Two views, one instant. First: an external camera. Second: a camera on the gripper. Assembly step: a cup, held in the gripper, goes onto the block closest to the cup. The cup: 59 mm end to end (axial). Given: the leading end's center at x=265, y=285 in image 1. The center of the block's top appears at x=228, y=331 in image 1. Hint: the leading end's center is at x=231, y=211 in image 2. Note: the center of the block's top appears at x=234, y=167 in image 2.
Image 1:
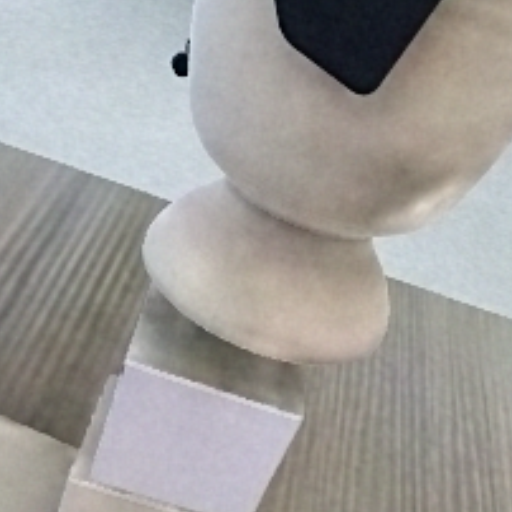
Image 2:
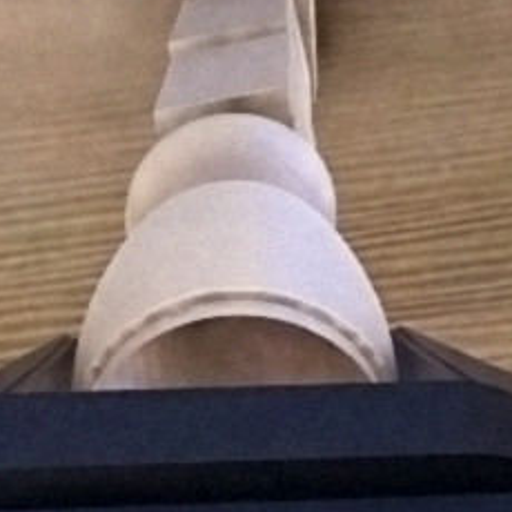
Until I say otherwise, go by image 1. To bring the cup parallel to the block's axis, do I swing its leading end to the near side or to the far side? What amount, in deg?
5 deg to the far side
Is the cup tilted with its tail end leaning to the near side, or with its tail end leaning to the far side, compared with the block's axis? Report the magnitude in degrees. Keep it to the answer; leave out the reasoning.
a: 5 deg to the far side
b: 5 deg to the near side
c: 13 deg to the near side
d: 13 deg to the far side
a
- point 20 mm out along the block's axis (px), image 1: x=268, y=235
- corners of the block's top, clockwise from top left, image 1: x=159, y=256, x=313, y=309, x=306, y=416, x=125, y=358
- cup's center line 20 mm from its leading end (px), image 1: x=310, y=174
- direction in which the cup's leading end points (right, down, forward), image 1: [-0.34, 0.79, 0.52]
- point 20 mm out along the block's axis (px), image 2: x=227, y=224
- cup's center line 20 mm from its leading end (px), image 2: x=232, y=275
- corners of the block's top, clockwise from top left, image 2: x=149, y=114, x=287, y=87, x=319, y=219, x=183, y=244
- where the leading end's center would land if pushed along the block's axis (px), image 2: x=235, y=178
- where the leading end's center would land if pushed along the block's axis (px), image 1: x=242, y=338
